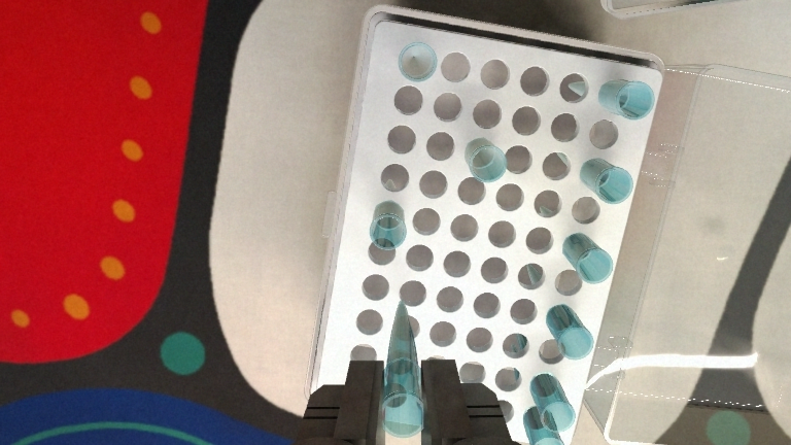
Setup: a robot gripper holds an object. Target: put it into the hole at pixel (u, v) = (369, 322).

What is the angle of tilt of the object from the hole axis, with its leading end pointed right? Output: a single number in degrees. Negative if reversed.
0
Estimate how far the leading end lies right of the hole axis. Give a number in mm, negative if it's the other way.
8.9
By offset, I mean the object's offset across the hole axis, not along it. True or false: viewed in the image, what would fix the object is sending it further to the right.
False
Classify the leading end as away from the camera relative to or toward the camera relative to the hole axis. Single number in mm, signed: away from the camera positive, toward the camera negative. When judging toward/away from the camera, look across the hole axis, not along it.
-6.7
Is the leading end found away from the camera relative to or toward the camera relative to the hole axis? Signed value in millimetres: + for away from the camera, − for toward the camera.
-6.7
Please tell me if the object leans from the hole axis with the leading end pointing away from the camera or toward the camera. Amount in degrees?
away, 3°
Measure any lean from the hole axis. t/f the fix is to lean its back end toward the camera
false
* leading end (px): (401, 302)
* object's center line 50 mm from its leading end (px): (402, 372)
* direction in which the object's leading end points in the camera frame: [0.00, -0.20, 0.98]
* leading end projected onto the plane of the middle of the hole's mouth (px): (401, 300)
